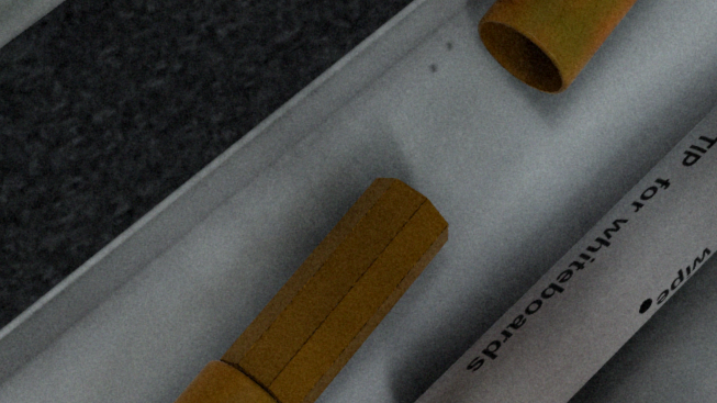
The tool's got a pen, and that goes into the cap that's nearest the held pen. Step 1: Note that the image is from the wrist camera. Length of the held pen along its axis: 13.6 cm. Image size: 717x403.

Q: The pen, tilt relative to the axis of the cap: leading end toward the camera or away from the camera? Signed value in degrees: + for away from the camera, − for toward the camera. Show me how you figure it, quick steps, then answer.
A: If it were straight, the pen would be seen about 77° from end-on
It's seen about 68° from end-on
Its tail end leans 77 - 68 = 9° toward the camera, so its leading end points away from the camera
Answer: 9
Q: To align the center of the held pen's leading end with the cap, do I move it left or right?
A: left
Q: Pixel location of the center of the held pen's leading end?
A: (412, 209)
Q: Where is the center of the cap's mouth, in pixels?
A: (520, 57)
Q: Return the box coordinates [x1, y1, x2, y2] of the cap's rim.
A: [480, 21, 561, 91]
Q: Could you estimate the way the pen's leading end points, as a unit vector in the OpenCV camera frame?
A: [0.63, -0.72, 0.29]
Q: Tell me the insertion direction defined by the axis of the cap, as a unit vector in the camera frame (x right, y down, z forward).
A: [0.64, -0.75, 0.14]
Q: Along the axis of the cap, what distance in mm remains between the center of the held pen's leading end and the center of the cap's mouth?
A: 27.1 mm
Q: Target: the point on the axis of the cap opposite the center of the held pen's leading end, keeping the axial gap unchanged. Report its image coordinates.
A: (404, 196)
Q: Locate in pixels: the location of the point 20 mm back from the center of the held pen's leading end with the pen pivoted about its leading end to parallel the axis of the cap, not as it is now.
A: (324, 313)
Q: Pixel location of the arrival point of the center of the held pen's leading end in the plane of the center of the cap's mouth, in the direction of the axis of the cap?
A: (526, 72)
